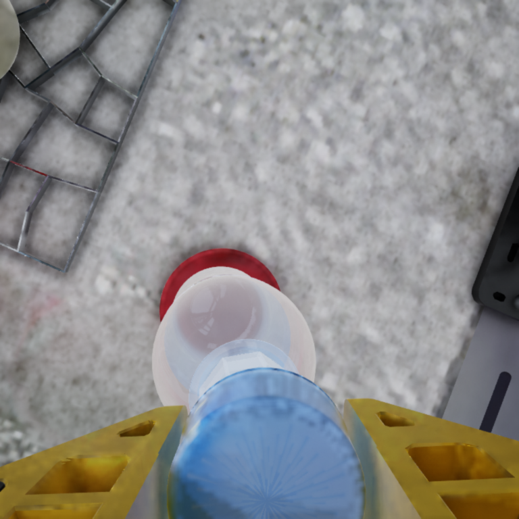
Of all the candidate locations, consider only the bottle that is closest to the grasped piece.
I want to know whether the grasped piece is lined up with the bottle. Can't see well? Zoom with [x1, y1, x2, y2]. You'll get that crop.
[50, 239, 330, 519]
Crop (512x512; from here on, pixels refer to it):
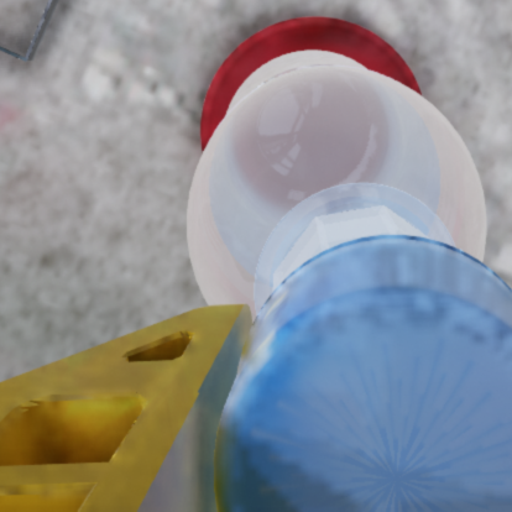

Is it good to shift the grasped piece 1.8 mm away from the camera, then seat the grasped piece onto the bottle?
Not yet. Swing the grasped piece's back end 7° right and 3° away from the camera, pivoting on its leading end. Then make that move, and push it straight on.
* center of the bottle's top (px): (373, 331)
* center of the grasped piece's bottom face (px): (393, 384)
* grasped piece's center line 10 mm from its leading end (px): (394, 429)
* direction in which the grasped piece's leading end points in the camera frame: [0.00, 0.01, 1.00]
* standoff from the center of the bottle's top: 20.8 mm
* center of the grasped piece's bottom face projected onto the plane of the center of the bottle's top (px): (371, 317)
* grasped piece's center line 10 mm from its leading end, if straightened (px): (407, 429)
